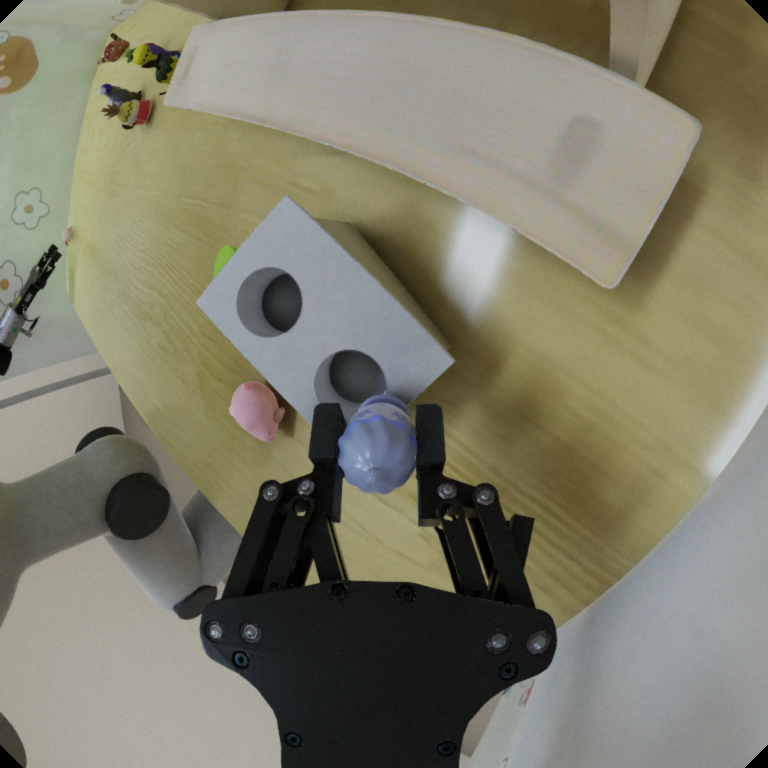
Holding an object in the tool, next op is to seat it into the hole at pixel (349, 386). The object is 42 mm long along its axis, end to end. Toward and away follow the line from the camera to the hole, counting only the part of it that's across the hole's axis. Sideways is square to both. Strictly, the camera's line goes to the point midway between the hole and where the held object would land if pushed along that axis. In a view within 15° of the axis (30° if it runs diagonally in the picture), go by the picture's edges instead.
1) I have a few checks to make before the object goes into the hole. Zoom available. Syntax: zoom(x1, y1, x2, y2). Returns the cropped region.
zoom(250, 300, 480, 530)
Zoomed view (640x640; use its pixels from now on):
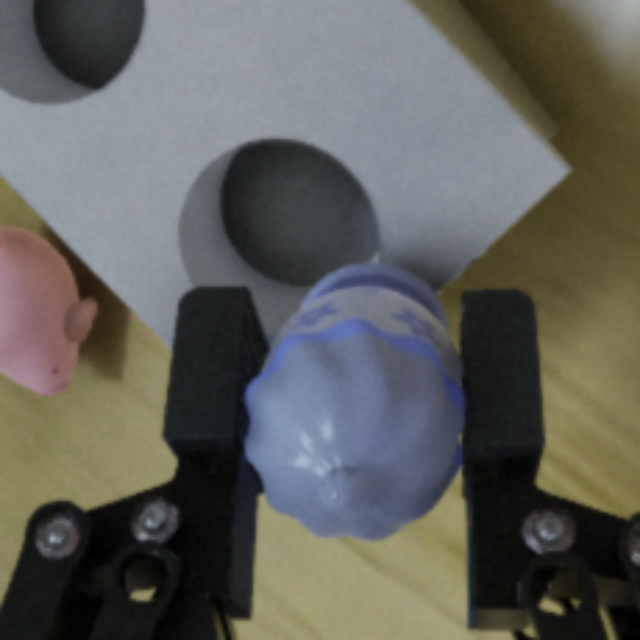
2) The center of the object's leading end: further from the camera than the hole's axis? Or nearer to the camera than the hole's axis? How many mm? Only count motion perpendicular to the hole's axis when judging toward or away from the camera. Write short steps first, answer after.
Leading end at (372, 335), hole at (277, 239)
Gap along the axis ≈ 2.9 mm
Pushed straight in, it lands at (374, 328)
Its miss has a component of 39.1 px further from the camera
Scale that way ≈ 7.32 px/mm
Offset = 39.1 / 7.32 = 5.3 mm
=> Further, 5.3 mm
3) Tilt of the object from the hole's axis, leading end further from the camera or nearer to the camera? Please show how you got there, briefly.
If it were straight, the object would be seen about 18° from end-on
It's seen about 22° from end-on
Its tail end leans 22 - 18 = 4° further from the camera, so its leading end points nearer to the camera
=> Nearer
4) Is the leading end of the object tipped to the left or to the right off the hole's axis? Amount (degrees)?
Left, 2 degrees
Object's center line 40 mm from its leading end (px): (343, 491)
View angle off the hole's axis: 16 degrees
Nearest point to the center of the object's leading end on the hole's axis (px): (273, 244)
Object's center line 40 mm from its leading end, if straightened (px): (339, 465)
